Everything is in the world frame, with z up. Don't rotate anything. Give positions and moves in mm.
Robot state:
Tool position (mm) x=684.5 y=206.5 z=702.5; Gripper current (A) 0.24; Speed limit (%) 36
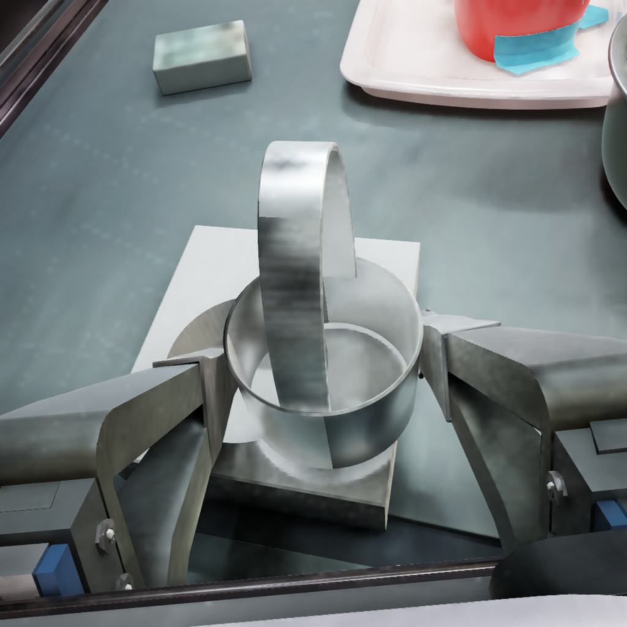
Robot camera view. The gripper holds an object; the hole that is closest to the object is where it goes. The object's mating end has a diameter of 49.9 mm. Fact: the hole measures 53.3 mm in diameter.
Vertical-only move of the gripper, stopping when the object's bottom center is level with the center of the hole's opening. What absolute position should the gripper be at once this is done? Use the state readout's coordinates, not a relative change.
x=684.5 y=206.5 z=699.0
